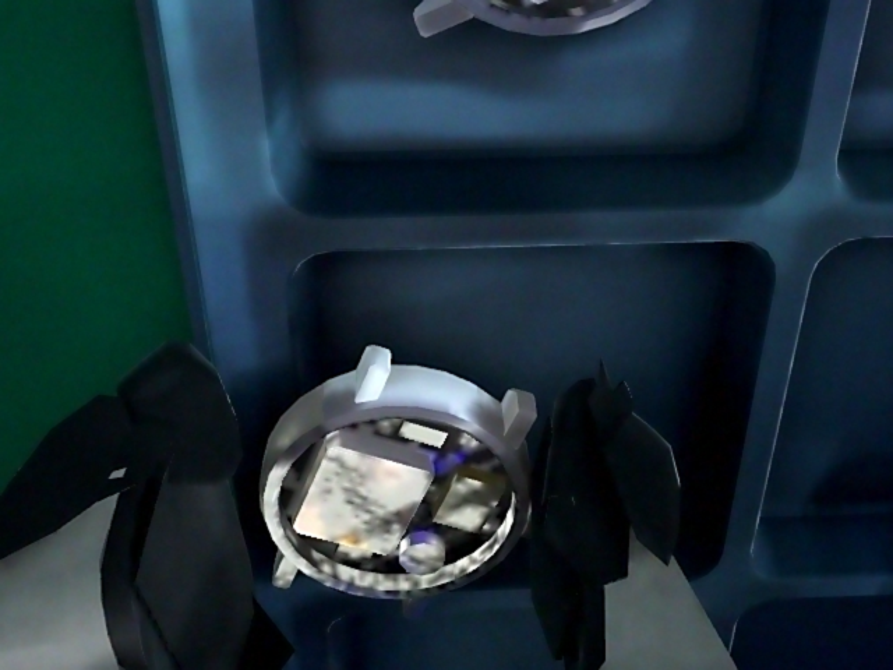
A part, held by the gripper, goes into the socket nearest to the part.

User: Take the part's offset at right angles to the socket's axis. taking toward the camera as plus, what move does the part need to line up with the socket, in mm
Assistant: +1.1 mm

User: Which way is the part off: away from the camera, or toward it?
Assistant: away

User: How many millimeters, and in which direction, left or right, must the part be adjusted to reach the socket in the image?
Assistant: 18.5 mm, right

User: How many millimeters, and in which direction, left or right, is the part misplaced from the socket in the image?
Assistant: 18.5 mm, left
